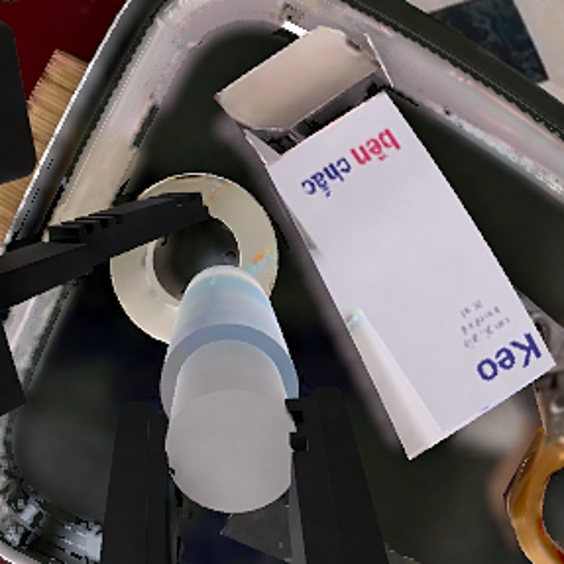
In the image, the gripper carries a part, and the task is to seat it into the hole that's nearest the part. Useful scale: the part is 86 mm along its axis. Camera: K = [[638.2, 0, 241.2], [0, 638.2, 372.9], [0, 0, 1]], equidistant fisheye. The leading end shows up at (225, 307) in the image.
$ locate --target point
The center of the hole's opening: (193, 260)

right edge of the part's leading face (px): (267, 306)
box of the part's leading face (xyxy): [182, 265, 267, 347]
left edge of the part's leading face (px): (182, 307)
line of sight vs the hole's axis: 4°
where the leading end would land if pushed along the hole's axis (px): (224, 298)
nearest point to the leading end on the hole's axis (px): (189, 264)
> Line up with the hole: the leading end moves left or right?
left
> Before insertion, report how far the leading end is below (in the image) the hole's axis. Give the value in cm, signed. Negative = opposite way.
1.1
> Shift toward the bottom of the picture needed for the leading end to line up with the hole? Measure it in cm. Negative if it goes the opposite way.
-1.1
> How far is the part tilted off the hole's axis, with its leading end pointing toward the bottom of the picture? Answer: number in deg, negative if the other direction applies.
-5
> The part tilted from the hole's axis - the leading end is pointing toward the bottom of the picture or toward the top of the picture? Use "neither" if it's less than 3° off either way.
up
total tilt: 5°
